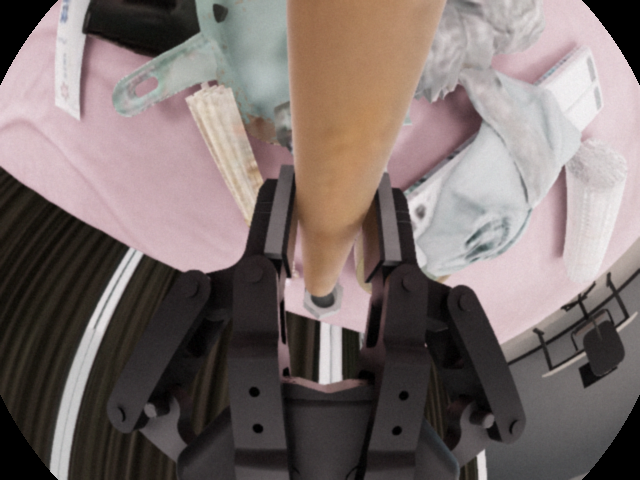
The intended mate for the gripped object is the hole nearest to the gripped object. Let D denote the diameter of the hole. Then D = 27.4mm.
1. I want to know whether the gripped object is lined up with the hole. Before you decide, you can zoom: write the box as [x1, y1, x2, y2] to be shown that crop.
[260, 220, 370, 330]
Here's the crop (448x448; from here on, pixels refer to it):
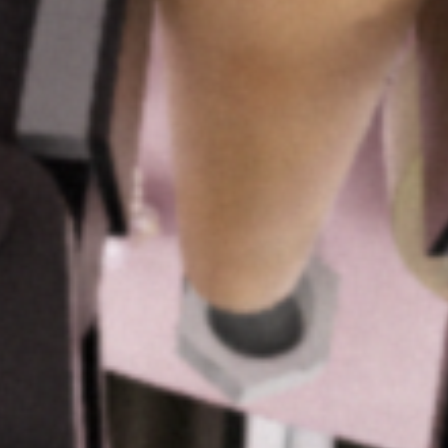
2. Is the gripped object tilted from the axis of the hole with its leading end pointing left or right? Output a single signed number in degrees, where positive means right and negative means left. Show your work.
Leading end at (242, 253)
50 mm back along its center line: (253, 187)
If it were straight, that would be at (259, 172)
The difference has a component of 5.7 px left
At about 5.9 px/mm, that's 5.7 / 5.9 = 1.0 mm
Its rear end leans asin(1.0 / 50) = 1° that way, so its leading end points right
Final answer: +1
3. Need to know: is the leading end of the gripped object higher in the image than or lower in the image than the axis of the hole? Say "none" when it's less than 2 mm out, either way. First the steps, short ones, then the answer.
Leading end at (242, 253), hole at (260, 304)
Gap along the axis ≈ 32.0 mm
Pushed straight in, it lands at (235, 289)
Its miss has a component of 14.9 px toward the top of the picture
Scale that way ≈ 3.92 px/mm
Offset = 14.9 / 3.92 = 3.8 mm
Final answer: higher
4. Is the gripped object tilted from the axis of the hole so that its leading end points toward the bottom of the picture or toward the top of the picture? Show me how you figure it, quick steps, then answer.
Leading end at (242, 253)
50 mm back along its center line: (253, 187)
If it were straight, that would be at (259, 172)
The difference has a component of 15.2 px toward the bottom of the picture
At about 5.54 px/mm, that's 15.2 / 5.54 = 2.7 mm
Its rear end leans asin(2.7 / 50) = 3° that way, so its leading end points toward the top of the picture
Final answer: up
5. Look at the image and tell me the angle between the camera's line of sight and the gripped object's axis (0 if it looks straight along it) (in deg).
13
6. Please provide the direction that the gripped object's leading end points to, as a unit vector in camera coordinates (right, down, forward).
[-0.04, 0.39, 0.92]
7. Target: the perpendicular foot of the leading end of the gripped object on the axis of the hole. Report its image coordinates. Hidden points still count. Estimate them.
(271, 270)
